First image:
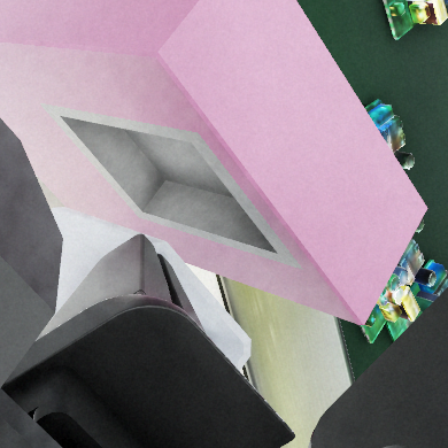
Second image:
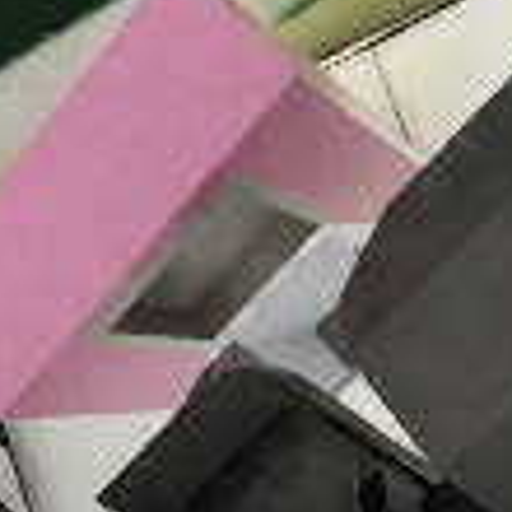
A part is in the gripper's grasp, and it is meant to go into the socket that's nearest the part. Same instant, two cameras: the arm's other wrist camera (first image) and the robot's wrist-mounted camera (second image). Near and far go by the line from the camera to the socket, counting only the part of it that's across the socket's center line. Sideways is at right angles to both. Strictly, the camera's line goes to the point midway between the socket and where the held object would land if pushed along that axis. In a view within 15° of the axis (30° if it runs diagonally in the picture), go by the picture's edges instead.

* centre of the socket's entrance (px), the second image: x=221, y=275
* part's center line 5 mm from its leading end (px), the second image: x=332, y=296
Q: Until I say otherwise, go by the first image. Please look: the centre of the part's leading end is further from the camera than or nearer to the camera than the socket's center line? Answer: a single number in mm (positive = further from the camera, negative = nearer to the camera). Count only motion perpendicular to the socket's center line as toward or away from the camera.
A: +11
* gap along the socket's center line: 15 mm
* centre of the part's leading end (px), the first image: x=151, y=268
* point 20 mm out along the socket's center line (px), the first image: x=111, y=253
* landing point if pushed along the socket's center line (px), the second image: x=271, y=228
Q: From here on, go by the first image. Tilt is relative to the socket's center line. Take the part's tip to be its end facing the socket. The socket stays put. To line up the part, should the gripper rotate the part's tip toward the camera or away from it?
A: Rotate the tip 2° away from the camera.
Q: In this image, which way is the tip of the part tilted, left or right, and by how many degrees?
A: Right, 4 degrees
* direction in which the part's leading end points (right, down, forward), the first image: [0.61, -0.65, 0.45]
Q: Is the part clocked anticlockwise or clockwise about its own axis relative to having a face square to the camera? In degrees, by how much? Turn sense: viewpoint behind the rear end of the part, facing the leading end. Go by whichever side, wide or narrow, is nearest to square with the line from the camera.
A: clockwise, 31°
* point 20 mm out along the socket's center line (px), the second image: x=282, y=343
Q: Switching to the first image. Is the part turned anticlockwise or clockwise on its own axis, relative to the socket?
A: anticlockwise
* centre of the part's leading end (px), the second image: x=316, y=278
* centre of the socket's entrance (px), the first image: x=163, y=181
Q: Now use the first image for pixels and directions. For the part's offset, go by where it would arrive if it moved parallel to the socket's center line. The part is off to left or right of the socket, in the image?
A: Right
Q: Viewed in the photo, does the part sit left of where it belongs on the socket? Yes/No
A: No
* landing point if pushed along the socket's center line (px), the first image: x=187, y=217
